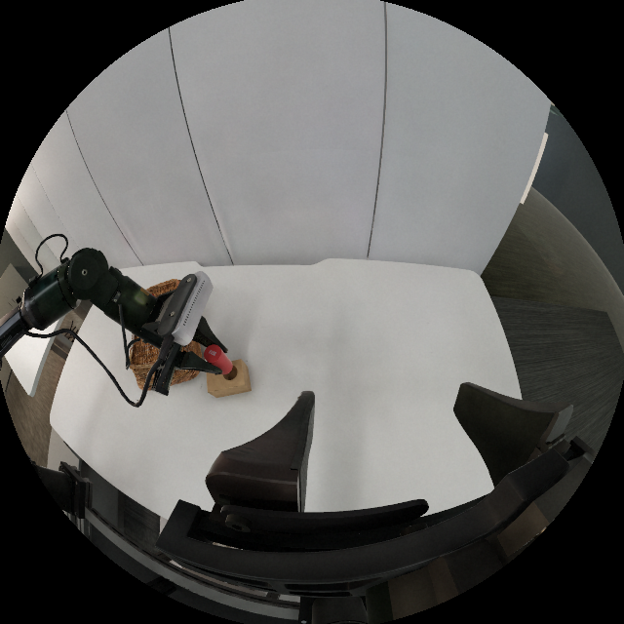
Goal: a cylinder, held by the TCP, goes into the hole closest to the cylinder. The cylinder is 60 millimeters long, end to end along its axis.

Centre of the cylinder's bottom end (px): (224, 366)
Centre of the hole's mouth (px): (230, 372)
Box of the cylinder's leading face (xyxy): [217, 358, 232, 374]
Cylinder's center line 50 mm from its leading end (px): (214, 355)
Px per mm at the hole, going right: 0.5
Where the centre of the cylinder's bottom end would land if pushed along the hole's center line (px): (232, 373)
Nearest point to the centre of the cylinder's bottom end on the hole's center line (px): (222, 365)
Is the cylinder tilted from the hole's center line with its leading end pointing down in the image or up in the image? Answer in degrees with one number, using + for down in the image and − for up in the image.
-1
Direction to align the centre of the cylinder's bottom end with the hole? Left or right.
Left
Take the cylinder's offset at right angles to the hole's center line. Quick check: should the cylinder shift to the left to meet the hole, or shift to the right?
It should shift to the left.
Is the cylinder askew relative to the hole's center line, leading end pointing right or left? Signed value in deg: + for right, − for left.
-5
